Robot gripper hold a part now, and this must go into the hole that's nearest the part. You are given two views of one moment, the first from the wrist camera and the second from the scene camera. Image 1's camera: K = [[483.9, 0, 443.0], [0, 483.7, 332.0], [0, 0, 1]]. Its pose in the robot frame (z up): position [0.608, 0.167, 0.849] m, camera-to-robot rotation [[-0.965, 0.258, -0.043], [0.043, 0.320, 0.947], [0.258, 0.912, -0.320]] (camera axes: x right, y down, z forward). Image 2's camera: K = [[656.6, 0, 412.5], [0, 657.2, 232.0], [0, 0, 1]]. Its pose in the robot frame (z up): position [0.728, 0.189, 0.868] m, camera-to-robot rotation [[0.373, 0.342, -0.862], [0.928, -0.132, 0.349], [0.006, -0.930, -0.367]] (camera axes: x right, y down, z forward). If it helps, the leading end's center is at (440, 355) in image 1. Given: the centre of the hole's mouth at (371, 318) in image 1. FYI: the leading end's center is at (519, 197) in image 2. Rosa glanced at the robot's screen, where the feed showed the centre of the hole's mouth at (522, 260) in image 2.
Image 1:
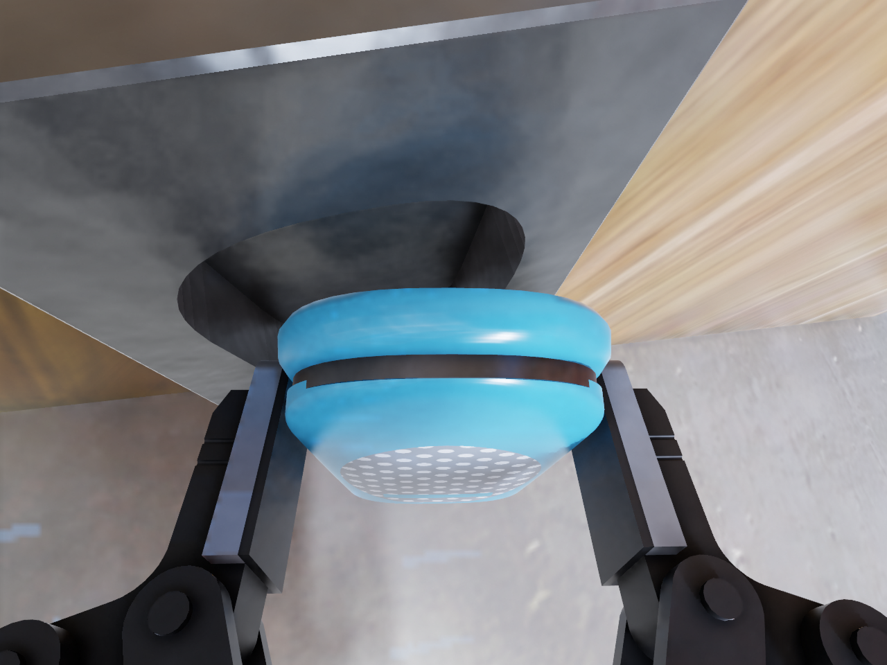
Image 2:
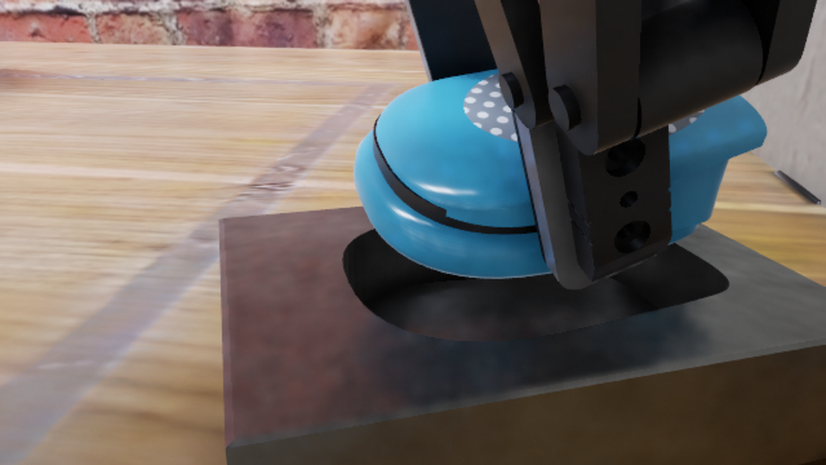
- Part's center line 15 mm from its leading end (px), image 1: (441, 427)
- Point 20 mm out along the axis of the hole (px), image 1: (393, 412)
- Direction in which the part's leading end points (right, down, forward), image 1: [-0.01, -0.95, 0.32]
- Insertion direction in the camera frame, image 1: [-0.26, -0.91, 0.32]
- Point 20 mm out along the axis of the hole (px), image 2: (529, 170)
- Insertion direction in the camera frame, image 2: [-0.01, 0.93, 0.37]
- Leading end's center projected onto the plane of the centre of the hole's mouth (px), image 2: (516, 237)
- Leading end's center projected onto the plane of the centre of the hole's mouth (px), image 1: (428, 313)
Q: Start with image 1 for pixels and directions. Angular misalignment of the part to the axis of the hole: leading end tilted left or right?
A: Right
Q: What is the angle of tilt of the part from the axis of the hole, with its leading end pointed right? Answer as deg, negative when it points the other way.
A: +14
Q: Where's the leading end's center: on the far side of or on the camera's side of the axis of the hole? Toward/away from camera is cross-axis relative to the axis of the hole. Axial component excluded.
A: Far side
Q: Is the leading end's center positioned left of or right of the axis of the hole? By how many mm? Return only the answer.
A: 12.0 mm right
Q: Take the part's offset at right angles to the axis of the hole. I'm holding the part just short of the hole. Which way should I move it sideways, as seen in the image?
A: Left.
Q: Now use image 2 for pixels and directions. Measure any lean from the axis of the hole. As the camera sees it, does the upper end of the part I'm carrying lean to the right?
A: Yes
